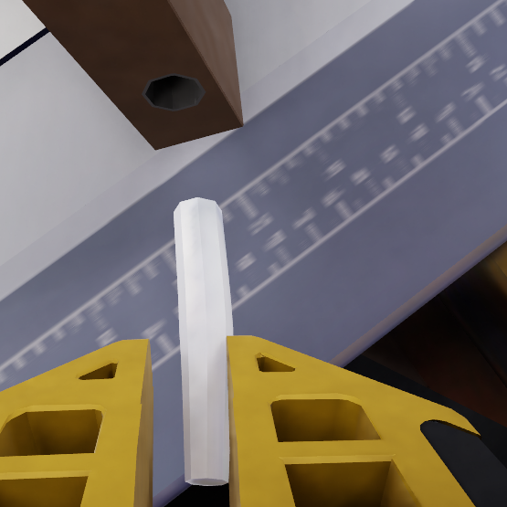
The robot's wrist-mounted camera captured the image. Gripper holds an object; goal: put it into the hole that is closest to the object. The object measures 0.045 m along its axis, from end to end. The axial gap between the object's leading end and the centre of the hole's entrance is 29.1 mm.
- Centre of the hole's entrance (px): (173, 93)
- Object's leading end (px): (197, 210)
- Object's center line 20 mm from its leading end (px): (201, 316)
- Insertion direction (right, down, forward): [-0.07, -0.90, 0.43]
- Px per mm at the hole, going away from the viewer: 3.1
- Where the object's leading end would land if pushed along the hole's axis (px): (188, 78)
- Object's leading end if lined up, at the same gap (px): (181, 222)
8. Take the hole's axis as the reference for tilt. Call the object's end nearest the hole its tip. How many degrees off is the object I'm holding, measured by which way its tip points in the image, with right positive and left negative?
2°
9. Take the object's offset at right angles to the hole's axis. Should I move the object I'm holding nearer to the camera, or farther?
I should move it farther.
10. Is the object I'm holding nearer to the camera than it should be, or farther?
It's nearer than it should be.
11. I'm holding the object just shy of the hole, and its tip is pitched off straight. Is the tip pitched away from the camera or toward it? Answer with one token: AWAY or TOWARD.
AWAY
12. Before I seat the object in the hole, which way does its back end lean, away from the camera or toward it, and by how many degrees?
Toward the camera, by 6 degrees.
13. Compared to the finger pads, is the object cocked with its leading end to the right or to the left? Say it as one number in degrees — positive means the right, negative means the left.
0
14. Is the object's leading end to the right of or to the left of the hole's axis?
Right
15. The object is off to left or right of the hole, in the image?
Right
